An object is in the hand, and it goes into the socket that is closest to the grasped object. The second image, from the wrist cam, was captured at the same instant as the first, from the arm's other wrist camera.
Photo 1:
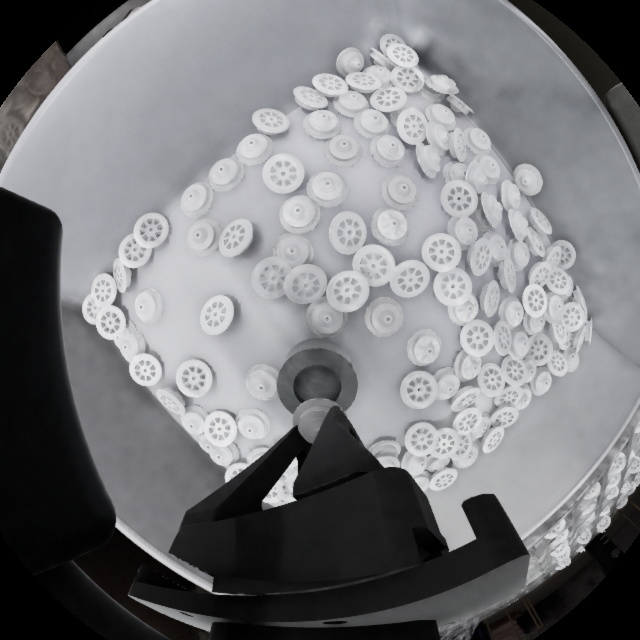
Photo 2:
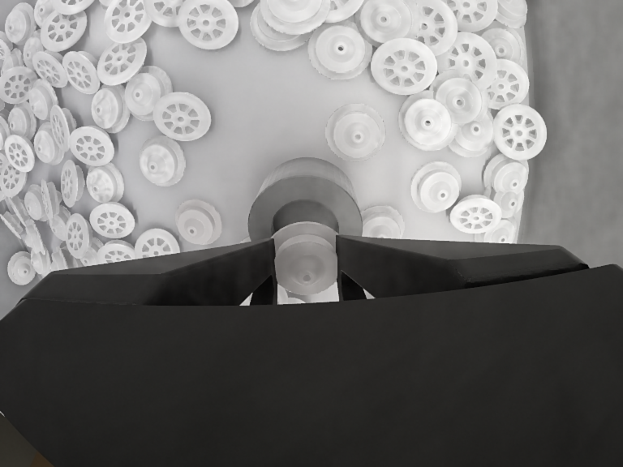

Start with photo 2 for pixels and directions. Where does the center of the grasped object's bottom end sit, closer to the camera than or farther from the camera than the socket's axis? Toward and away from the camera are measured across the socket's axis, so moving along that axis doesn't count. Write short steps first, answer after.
Photo 2: leading end at [306, 257], socket at [304, 231]
Photo 1: leading end at [319, 420], socket at [317, 387]
Let g be the gap along the axis, d the offset away from photo 2's camera, and s the offset to the right in photo 2
s ≈ 1.4 mm
In photo 2 it looks 8.9 mm out along the axis: 0.48 g + 0.88 d - 0.01 s = 8.9
In photo 1 it looks 17.5 mm out along the axis: 0.39 g - 0.82 d + 0.41 s = 17.5
Solving: g = 30.1 mm, d = -6.3 mm
Final answer: closer
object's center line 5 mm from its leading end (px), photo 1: [319, 426]
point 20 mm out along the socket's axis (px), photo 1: [317, 401]
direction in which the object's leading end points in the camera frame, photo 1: [0.04, -0.19, 0.98]
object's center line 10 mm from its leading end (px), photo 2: [306, 275]
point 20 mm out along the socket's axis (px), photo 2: [302, 256]
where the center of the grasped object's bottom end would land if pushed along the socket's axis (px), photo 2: [309, 218]
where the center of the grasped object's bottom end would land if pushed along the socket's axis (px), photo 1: [319, 396]
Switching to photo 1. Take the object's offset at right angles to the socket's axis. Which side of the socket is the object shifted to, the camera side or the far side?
The far side, 6.2 mm.
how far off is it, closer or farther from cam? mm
farther, 6.2 mm
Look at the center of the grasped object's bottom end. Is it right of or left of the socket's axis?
right
